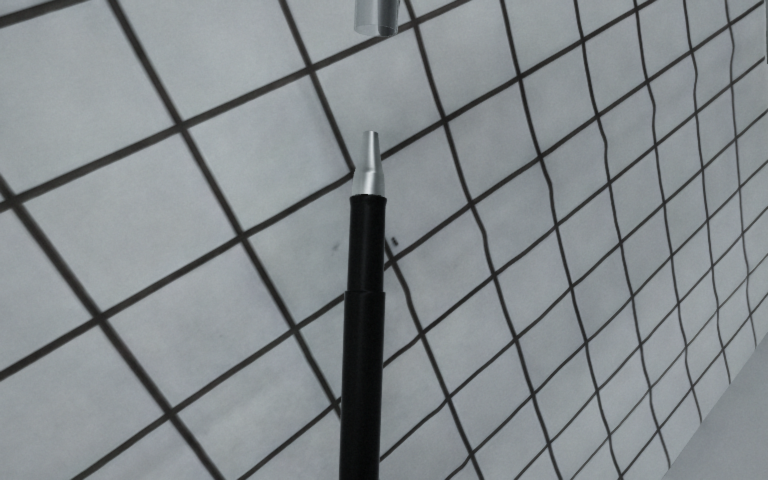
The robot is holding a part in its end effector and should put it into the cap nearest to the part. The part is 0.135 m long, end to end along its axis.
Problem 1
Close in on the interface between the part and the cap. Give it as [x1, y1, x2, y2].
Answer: [190, 0, 490, 300]
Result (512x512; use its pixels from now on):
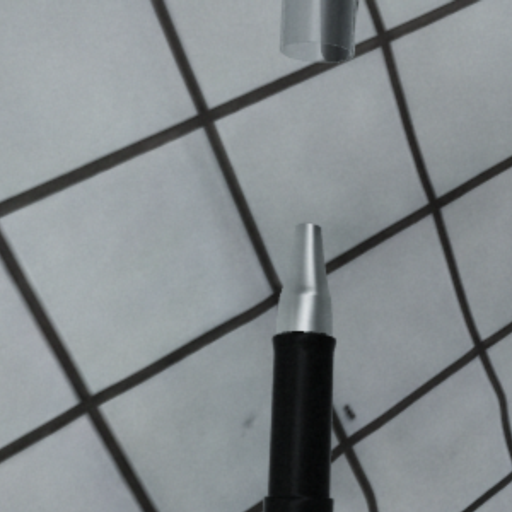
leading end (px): (308,225)
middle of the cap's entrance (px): (316,52)
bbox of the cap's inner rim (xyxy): [282, 42, 351, 61]
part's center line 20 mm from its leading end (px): (303,371)
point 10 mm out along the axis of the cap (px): (312,132)
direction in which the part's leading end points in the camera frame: [0.03, -1.00, 0.07]
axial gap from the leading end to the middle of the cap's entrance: 2.19 cm
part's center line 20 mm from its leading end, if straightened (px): (300,372)
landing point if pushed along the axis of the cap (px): (316,56)
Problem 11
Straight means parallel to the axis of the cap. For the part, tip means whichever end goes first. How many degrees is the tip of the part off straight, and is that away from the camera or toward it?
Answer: 12.5°, away from the camera
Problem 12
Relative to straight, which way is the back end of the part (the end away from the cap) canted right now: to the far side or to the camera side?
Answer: Camera side
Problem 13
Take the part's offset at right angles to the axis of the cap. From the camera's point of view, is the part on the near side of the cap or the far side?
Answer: The far side.
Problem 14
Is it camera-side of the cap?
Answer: No.
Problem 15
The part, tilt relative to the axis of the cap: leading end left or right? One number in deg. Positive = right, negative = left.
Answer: -0.9
